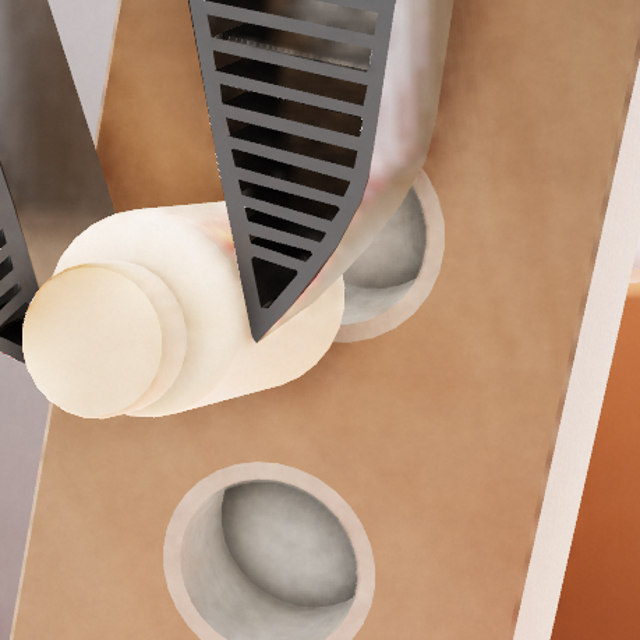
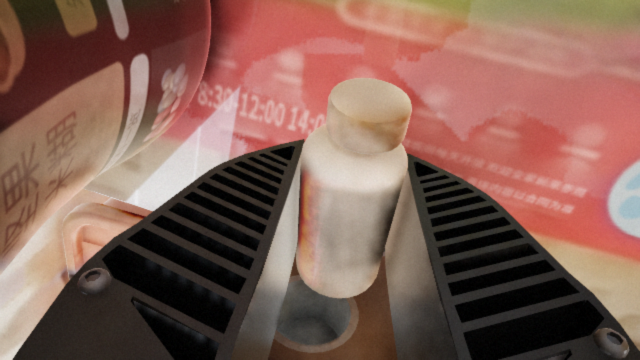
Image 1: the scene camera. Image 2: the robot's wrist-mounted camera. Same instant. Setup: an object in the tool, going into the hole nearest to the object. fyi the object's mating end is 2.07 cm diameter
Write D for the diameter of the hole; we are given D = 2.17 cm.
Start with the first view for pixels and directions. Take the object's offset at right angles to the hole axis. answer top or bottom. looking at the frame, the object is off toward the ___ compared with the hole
bottom
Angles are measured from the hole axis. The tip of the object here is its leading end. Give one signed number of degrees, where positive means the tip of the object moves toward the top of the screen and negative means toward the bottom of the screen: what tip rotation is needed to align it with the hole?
10.9
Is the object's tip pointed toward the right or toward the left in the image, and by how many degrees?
Toward the right, 1.9°
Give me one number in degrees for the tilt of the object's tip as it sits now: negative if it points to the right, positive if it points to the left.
-1.9°
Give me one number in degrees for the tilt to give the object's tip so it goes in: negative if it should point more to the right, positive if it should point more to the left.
+1.9°
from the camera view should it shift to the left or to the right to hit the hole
to the right
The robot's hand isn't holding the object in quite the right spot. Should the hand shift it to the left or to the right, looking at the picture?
It should shift it to the right.
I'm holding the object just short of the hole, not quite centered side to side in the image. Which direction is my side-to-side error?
Leftward.
